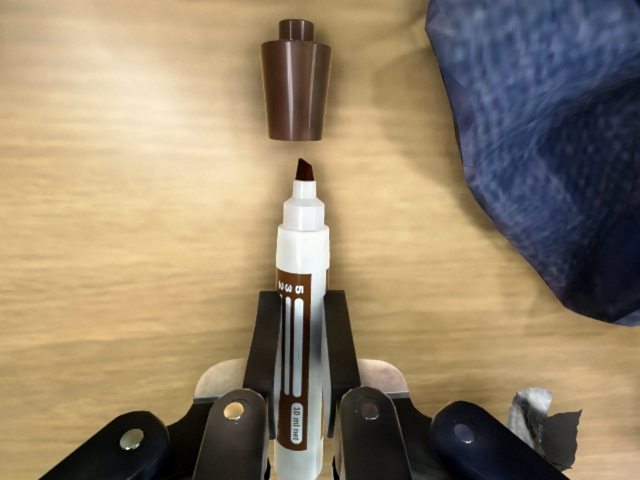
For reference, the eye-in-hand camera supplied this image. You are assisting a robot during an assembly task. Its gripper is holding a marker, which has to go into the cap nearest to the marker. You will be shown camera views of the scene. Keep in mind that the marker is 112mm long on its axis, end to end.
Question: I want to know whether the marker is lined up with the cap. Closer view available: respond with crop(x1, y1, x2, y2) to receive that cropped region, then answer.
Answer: crop(200, 90, 380, 270)
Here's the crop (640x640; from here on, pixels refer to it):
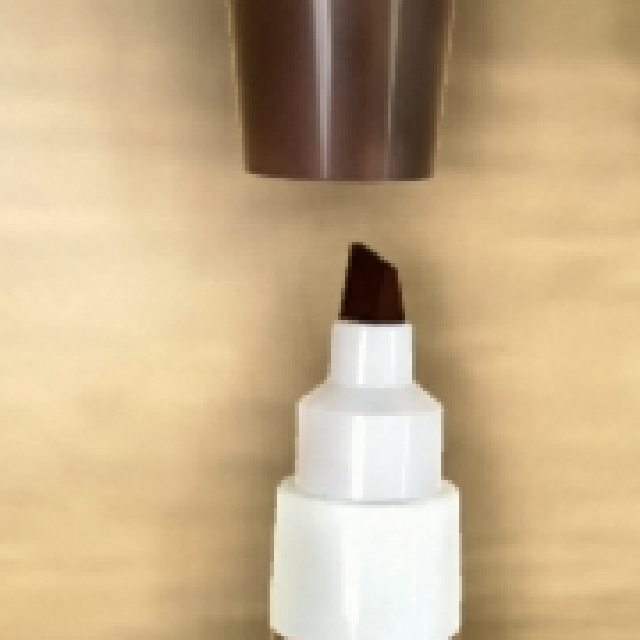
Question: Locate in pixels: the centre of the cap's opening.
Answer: (339, 174)
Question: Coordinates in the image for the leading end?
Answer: (370, 243)
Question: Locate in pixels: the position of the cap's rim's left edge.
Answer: (251, 171)
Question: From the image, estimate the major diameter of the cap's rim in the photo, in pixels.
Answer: 174
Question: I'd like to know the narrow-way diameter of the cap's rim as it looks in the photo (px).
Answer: 14
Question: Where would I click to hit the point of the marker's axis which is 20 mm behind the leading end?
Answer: (365, 477)
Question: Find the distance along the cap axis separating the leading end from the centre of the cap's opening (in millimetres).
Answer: 5.7
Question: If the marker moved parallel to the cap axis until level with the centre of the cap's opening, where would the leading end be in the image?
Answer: (371, 172)
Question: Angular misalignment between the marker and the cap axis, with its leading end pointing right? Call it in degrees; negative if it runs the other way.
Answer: 0
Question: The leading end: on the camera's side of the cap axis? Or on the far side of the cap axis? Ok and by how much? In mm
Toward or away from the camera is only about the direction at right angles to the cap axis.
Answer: Unclear from this view: somewhere between 6.0 mm to the camera's side and 9.0 mm to the far side. A closer look or another angle would help.
